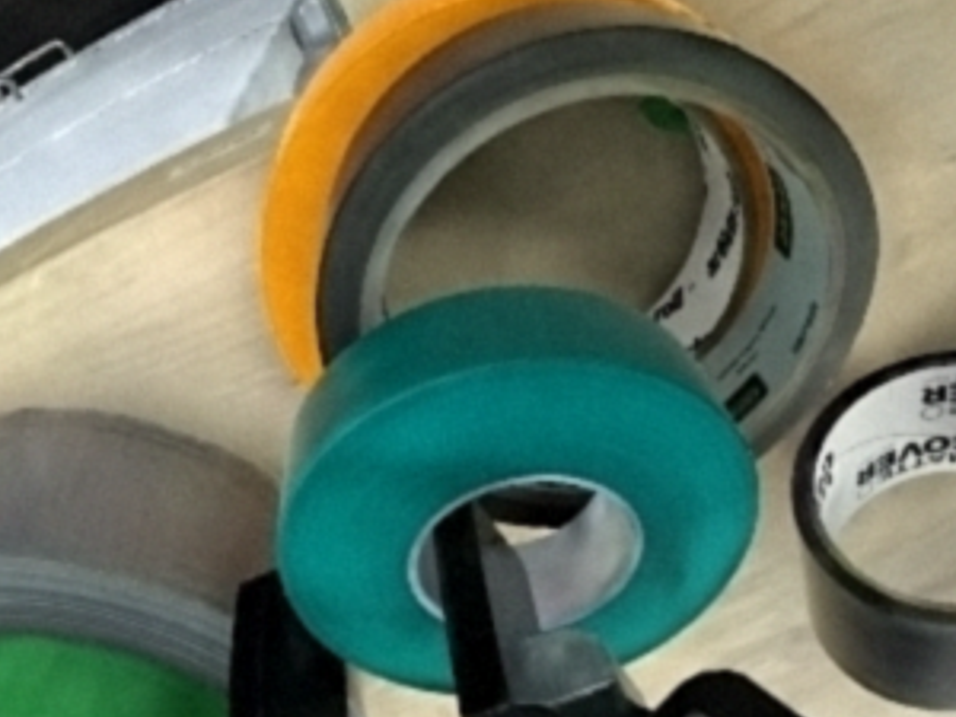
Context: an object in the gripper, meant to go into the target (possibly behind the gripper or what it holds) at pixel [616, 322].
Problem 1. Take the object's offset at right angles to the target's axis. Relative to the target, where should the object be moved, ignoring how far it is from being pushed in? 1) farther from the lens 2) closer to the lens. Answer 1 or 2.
2
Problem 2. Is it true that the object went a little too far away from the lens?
Yes
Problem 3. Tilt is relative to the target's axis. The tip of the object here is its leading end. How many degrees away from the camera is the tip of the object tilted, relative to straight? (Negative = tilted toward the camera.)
2°
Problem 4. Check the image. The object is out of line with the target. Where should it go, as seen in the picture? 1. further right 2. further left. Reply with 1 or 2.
1
